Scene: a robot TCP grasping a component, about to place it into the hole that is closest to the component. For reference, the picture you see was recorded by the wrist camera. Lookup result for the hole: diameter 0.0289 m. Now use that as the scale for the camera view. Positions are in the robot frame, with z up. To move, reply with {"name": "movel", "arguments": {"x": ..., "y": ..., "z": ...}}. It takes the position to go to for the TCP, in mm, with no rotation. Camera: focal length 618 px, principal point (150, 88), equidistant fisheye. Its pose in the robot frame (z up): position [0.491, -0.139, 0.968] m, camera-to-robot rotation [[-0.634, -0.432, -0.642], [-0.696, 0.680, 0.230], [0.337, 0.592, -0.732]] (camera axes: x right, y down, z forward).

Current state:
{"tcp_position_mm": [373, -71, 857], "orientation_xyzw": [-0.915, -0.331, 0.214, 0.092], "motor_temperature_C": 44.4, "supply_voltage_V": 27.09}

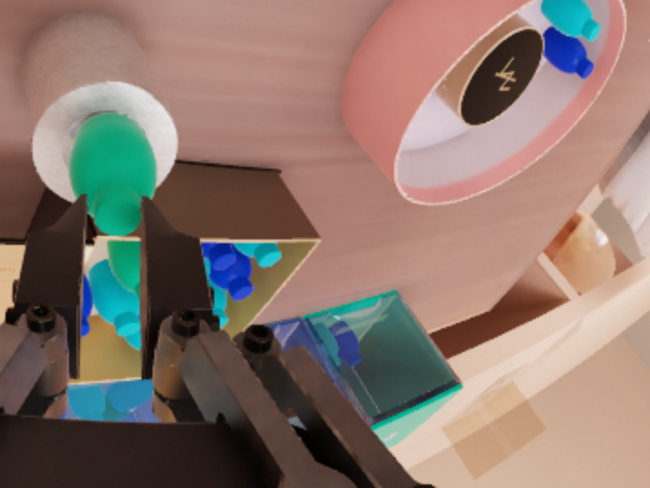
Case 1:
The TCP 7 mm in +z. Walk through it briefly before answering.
Now at [373, -71, 857]
Move by [0, 0, 7]
x: 373 + 0 = 373
y: -71 + 0 = -71
z: 857 + 7 = 864
Answer: {"name": "movel", "arguments": {"x": 373, "y": -71, "z": 864}}
